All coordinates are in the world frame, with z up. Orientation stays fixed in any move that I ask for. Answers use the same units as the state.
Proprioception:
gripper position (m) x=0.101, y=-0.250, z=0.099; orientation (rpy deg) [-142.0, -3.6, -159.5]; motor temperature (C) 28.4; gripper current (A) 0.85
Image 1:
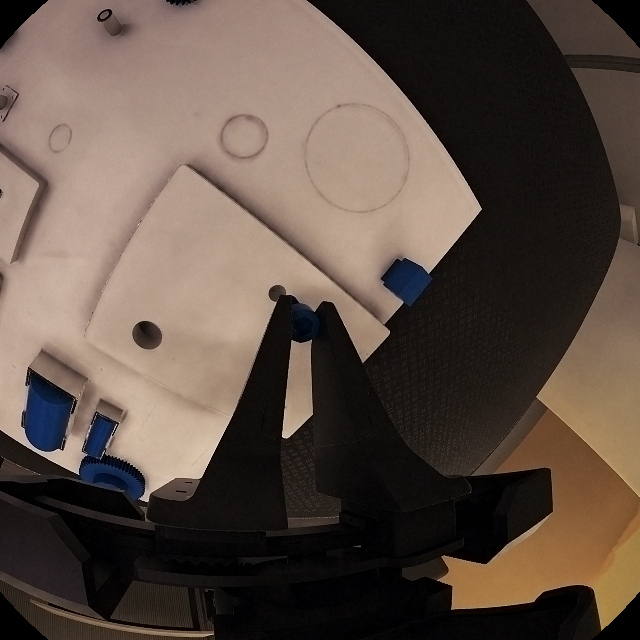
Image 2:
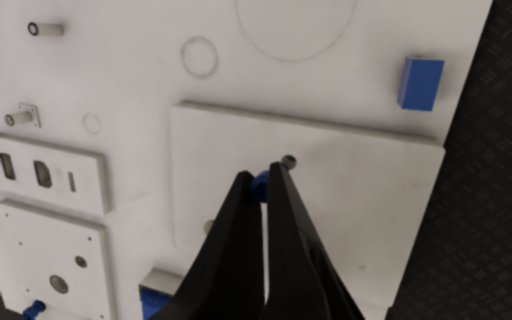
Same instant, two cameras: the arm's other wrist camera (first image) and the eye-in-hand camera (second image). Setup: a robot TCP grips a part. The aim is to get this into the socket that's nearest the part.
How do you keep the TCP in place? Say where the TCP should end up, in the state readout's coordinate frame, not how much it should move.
x=0.101, y=-0.250, z=0.099
